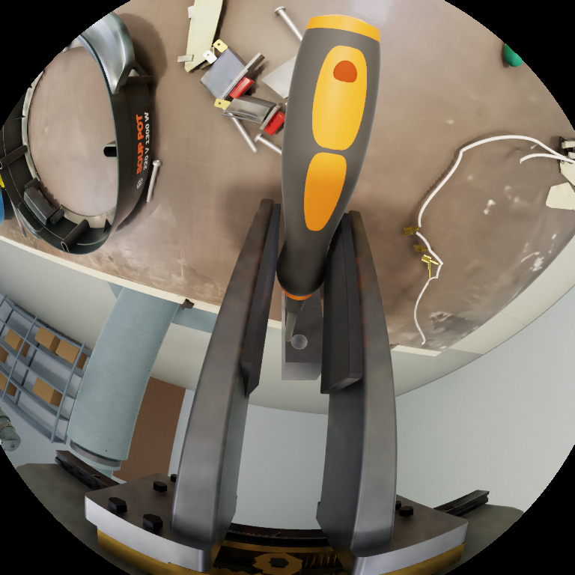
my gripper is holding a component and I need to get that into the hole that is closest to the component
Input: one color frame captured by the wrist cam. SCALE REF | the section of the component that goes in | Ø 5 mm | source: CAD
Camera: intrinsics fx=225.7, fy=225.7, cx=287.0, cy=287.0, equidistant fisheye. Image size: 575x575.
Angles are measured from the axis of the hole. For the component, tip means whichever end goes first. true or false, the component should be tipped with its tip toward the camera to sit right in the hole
true
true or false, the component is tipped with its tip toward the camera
false
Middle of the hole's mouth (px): [299, 341]
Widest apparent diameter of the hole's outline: 15 px
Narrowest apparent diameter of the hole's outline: 13 px
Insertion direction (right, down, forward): [-0.09, 0.64, 0.76]
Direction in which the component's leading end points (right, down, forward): [-0.08, 0.57, 0.82]
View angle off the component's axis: 22 deg
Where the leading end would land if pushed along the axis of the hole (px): [286, 341]
